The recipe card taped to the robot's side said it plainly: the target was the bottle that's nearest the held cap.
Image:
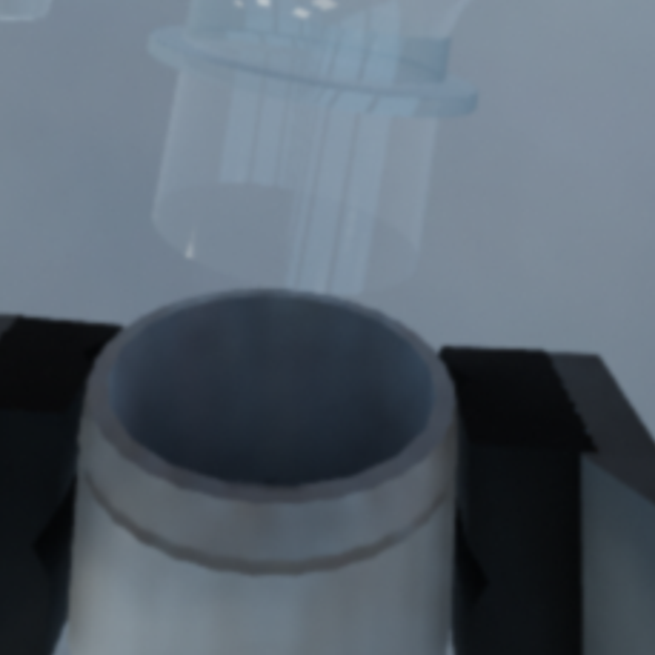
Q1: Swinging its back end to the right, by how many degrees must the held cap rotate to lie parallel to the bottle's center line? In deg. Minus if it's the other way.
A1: -7
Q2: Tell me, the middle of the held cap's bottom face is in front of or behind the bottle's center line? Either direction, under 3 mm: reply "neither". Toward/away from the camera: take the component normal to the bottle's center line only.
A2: In front
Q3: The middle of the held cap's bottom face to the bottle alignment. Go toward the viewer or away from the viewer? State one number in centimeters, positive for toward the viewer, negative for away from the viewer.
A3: -0.78
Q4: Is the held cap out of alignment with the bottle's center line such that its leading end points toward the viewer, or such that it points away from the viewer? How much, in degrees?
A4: Toward, 1°
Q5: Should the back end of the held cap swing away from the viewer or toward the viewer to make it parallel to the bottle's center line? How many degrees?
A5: Toward, 1°
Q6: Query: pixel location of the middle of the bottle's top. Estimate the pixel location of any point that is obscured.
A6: [310, 77]
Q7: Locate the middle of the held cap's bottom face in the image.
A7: [273, 371]
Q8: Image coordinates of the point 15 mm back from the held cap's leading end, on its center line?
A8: [262, 571]
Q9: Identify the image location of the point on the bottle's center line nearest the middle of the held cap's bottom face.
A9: [270, 325]
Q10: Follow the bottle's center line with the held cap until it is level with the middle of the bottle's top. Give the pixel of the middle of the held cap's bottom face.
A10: [317, 93]
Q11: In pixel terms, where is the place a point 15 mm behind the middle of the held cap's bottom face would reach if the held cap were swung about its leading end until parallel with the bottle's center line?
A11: [241, 571]
